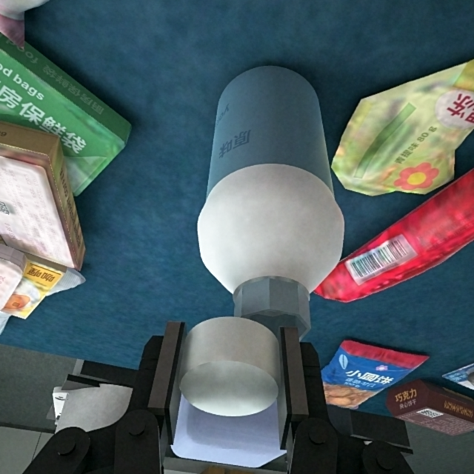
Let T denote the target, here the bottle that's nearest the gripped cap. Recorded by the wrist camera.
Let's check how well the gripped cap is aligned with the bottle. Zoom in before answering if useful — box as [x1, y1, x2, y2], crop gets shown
[140, 220, 380, 460]
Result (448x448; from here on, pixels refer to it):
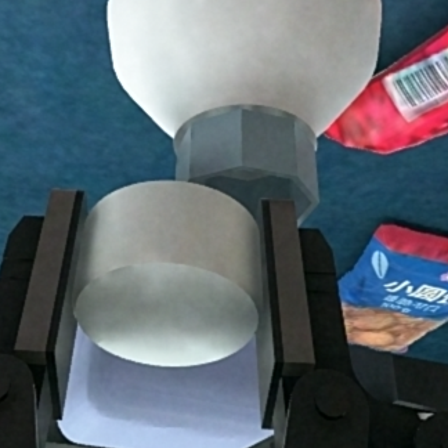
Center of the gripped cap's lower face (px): (171,239)
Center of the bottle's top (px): (245,204)
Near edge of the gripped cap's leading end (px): (169,180)
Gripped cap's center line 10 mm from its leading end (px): (168,282)
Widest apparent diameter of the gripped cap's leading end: 177 px
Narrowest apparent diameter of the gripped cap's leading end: 110 px

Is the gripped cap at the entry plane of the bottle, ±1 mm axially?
No
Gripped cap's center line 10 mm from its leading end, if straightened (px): (169,287)
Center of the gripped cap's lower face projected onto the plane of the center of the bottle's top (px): (173,200)
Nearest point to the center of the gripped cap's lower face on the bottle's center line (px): (246,244)

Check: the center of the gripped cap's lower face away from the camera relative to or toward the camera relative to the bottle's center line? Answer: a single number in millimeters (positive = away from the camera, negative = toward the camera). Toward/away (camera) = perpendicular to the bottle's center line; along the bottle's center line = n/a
-0.9

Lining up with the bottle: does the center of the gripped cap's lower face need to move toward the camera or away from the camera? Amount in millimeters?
0.9 mm away

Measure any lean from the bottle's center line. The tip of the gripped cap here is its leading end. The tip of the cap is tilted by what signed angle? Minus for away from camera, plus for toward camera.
-10.8°
